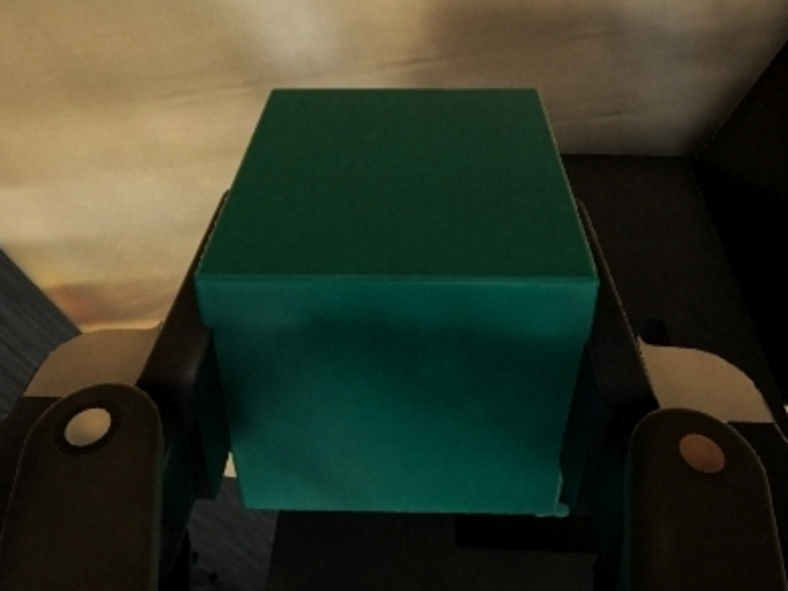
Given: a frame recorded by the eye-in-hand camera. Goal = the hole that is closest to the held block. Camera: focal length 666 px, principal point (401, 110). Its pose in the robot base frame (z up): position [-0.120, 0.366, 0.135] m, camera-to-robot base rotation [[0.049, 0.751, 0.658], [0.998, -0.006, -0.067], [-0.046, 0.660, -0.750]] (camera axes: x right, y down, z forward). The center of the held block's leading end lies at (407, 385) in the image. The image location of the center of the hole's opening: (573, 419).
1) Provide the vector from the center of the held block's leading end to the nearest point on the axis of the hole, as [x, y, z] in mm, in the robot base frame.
[1.1, 32.5, -5.8]

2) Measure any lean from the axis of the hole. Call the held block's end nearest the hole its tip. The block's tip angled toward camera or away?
toward

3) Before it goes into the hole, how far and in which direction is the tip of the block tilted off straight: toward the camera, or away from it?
11° toward the camera

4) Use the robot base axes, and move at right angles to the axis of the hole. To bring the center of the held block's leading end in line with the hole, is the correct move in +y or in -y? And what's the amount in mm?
32.5 mm +y

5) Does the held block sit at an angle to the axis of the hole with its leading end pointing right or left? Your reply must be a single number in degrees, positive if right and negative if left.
3

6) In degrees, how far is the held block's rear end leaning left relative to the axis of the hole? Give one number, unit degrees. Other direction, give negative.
3

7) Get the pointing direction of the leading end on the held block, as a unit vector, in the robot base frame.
[0.98, -0.02, 0.20]

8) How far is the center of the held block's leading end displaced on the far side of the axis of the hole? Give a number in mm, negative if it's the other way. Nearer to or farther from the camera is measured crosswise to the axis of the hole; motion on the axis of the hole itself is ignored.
-12.9

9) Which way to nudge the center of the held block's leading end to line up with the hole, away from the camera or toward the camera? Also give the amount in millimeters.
12.9 mm away

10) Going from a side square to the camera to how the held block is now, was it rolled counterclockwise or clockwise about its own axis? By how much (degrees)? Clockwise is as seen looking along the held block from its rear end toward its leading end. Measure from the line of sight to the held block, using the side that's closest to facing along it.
2° clockwise

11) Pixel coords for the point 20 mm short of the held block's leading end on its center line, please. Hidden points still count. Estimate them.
(405, 299)

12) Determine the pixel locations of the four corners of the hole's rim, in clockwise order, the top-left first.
(452, 312), (666, 319), (734, 560), (455, 547)

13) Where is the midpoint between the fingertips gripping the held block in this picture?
(402, 234)

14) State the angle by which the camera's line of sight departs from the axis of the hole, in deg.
27

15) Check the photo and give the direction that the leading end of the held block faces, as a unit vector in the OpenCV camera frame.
[0.02, 0.87, 0.49]

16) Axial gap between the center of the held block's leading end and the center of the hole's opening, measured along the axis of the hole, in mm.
23.2 mm

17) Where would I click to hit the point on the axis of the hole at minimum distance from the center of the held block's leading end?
(594, 360)

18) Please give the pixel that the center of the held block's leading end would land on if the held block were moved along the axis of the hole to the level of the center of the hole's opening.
(408, 442)
